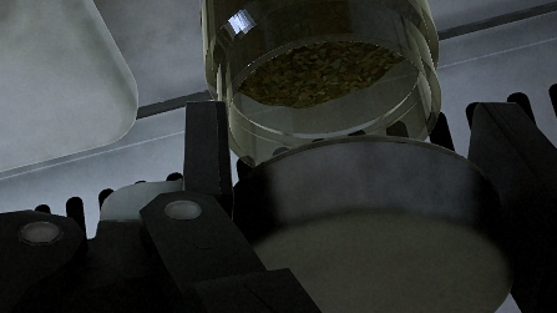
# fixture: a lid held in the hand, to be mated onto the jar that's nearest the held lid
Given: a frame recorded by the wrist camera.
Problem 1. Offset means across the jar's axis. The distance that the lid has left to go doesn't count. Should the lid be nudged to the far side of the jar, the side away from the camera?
No
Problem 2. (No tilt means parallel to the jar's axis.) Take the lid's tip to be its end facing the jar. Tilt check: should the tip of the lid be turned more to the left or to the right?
left
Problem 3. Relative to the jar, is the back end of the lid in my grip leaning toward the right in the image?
No
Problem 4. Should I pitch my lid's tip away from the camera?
Yes.
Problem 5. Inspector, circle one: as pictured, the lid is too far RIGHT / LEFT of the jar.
Right
